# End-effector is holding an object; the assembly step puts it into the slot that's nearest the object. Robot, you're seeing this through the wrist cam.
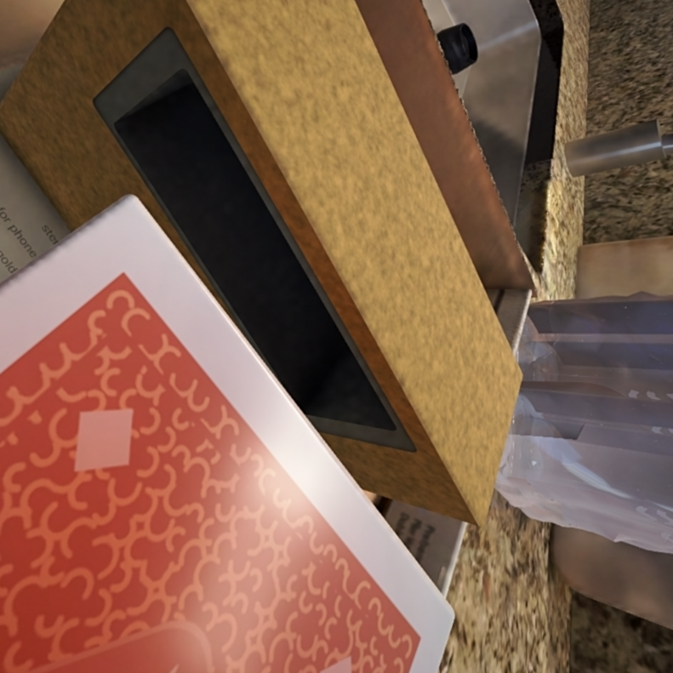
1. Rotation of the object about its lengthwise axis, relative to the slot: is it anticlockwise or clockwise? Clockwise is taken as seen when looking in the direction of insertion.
anticlockwise

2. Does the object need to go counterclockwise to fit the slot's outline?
No
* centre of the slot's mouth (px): (257,280)
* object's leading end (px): (270,419)

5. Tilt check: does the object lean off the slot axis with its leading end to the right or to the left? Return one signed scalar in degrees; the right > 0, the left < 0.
1

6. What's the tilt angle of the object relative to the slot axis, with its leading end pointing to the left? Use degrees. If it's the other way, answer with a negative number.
-1
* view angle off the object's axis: 71 degrees
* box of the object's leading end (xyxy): [82, 187, 459, 612]

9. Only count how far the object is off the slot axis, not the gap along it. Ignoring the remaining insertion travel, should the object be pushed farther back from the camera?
Yes.

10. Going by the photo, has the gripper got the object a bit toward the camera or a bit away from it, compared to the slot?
A bit toward the camera, 8.1 mm.
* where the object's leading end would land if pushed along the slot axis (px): (343,310)

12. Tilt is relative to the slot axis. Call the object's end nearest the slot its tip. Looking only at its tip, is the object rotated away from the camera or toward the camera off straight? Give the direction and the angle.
Toward the camera, 4°

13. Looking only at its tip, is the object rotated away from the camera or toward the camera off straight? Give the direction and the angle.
Toward the camera, 4°
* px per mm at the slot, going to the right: 5.7
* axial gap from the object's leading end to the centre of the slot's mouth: 21.4 mm
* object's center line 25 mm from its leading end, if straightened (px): (126,634)
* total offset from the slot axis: 16.3 mm
